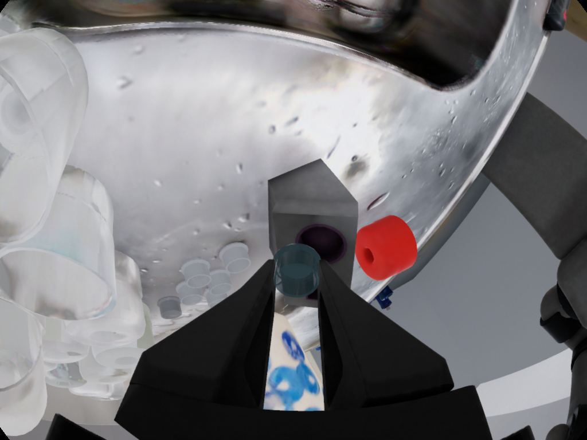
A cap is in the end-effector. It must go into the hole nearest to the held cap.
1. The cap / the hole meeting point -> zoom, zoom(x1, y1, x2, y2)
zoom(250, 190, 370, 310)
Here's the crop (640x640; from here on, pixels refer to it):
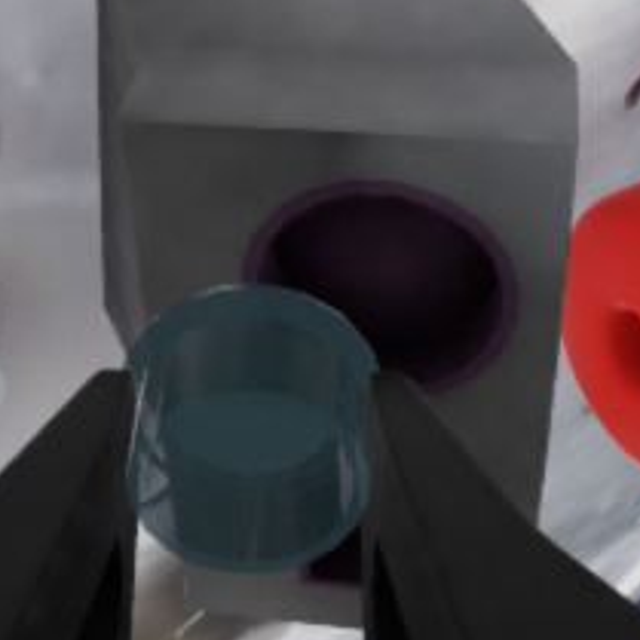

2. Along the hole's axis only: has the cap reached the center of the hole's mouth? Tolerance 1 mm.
No

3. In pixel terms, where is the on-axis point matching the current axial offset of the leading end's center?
(353, 420)

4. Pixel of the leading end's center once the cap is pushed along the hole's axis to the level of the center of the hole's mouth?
(287, 269)

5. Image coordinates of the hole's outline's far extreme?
(354, 384)

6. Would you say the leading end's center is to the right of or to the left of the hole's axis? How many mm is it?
Left, 9.3 mm

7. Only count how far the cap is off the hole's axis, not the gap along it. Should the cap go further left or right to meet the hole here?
right

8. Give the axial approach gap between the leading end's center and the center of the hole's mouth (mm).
17.3 mm

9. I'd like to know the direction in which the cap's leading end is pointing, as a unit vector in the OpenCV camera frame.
[0.03, -0.45, 0.89]

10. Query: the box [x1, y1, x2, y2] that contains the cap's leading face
[119, 278, 382, 489]

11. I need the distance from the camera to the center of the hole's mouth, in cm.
12.9 cm

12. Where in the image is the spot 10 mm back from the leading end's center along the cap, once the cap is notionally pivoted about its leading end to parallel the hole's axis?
(226, 472)

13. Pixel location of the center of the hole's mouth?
(378, 296)

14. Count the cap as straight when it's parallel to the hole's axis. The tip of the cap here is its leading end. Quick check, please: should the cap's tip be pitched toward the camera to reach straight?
Yes

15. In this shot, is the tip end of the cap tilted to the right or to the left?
It's tilted to the left.

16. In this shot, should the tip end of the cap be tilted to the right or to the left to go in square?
It should be tilted to the right.

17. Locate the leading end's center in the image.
(251, 390)

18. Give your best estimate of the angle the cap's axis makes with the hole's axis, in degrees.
12 degrees
